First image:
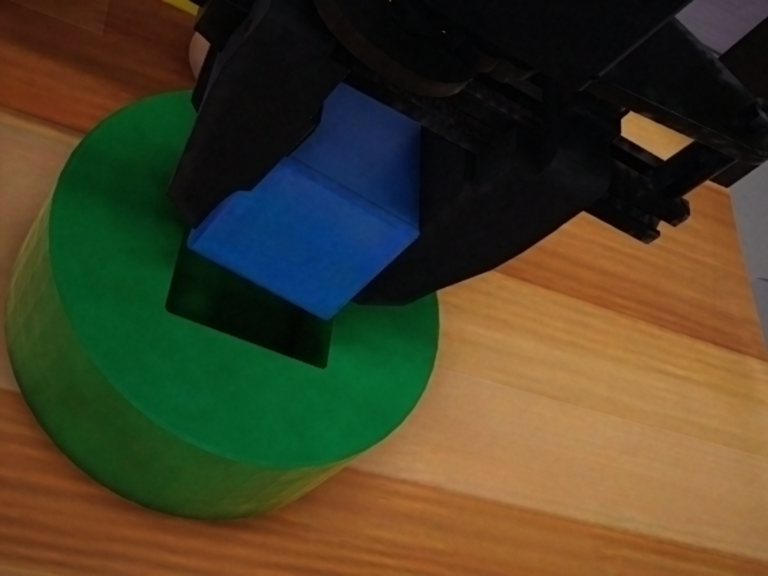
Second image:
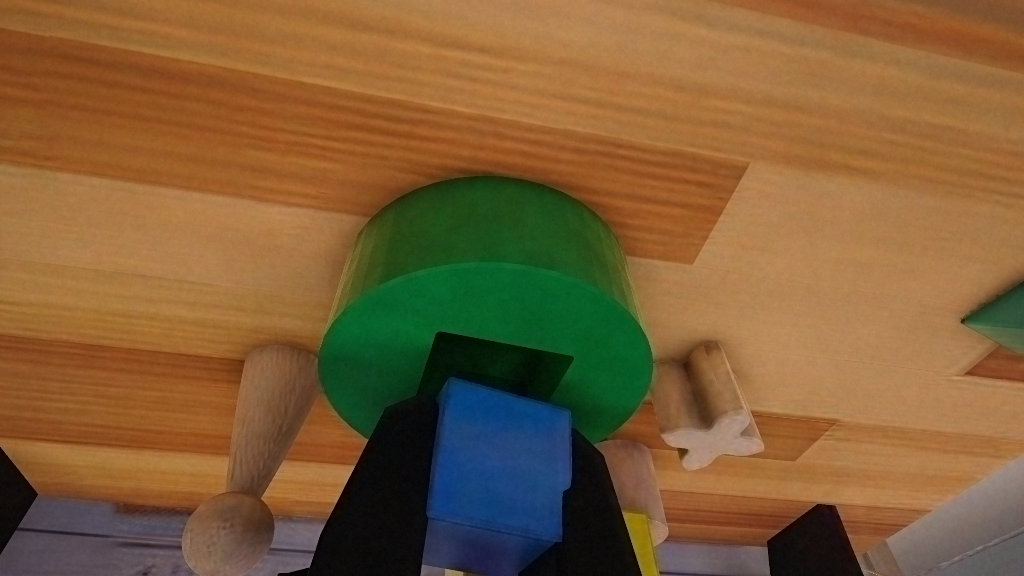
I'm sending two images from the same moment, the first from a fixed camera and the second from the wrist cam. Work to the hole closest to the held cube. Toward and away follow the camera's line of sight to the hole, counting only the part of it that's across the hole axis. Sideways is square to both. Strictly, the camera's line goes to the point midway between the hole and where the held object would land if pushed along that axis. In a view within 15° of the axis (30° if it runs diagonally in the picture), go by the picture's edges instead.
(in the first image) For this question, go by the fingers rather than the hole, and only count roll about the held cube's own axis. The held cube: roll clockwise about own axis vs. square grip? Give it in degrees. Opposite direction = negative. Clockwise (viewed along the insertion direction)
6
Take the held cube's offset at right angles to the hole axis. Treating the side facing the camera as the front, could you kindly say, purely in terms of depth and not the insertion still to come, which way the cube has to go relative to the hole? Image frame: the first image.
Toward the front
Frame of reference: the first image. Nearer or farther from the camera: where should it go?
nearer
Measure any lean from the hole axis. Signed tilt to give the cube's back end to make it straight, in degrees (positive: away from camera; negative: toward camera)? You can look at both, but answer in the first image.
-6°
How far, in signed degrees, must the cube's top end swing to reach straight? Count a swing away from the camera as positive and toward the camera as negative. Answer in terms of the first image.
-6°
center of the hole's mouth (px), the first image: [262, 264]
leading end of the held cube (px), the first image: [273, 225]
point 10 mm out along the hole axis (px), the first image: [286, 237]
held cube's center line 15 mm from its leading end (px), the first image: [316, 178]
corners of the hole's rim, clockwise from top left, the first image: [201, 161], [347, 224], [326, 370], [164, 310]
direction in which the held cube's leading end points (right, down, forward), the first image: [-0.56, 0.50, 0.66]
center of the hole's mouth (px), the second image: [487, 388]
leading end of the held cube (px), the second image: [487, 422]
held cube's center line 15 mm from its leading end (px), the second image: [481, 485]
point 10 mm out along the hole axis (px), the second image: [487, 425]
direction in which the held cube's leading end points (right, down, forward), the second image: [0.06, -0.74, 0.67]
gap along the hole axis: 6.0 mm
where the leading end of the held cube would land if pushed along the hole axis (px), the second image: [487, 400]
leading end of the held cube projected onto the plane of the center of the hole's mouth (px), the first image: [259, 241]
